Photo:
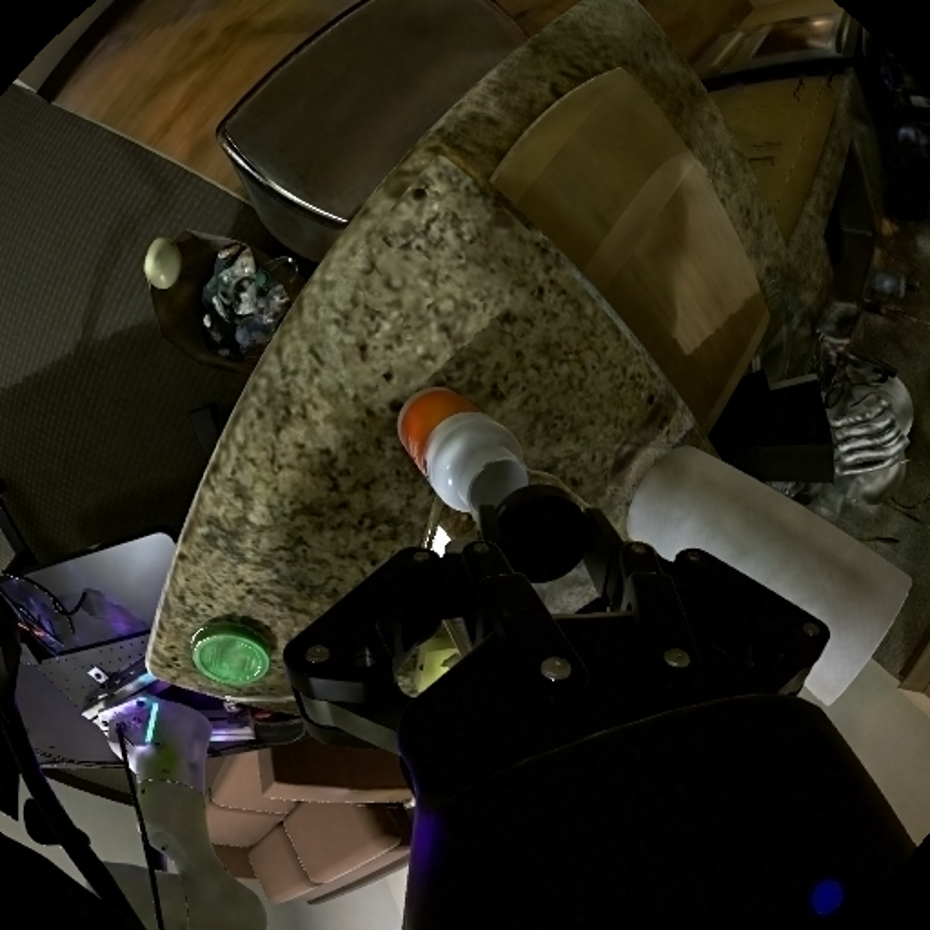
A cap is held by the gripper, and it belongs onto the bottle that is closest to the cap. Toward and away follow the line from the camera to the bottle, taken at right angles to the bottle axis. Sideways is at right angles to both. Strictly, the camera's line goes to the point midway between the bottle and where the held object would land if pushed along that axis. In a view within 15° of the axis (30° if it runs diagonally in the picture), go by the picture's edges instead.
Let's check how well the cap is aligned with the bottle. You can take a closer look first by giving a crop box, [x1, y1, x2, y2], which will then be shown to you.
[440, 420, 630, 610]
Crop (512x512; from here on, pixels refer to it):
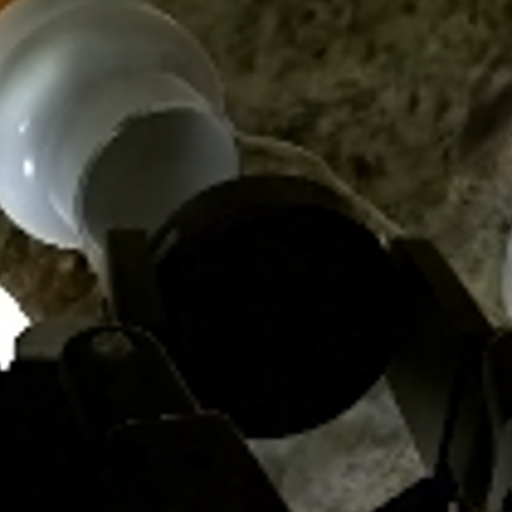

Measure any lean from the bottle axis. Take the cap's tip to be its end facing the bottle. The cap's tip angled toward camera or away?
away

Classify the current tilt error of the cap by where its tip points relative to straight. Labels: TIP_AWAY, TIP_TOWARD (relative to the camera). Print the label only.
TIP_AWAY

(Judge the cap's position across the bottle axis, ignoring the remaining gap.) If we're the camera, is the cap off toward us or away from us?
away from us

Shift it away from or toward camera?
Toward

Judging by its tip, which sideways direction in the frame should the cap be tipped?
Left

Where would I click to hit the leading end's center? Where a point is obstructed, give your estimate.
(258, 288)

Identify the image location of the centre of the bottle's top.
(162, 188)

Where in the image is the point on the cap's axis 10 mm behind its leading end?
(271, 318)

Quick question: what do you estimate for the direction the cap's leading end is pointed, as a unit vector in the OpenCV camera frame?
[-0.03, -0.31, 0.95]

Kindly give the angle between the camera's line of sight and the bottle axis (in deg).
40°

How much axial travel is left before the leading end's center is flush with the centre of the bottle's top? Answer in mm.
30 mm

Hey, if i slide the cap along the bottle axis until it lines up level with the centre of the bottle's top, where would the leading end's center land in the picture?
(172, 201)

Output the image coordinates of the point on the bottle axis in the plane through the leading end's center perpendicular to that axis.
(249, 275)
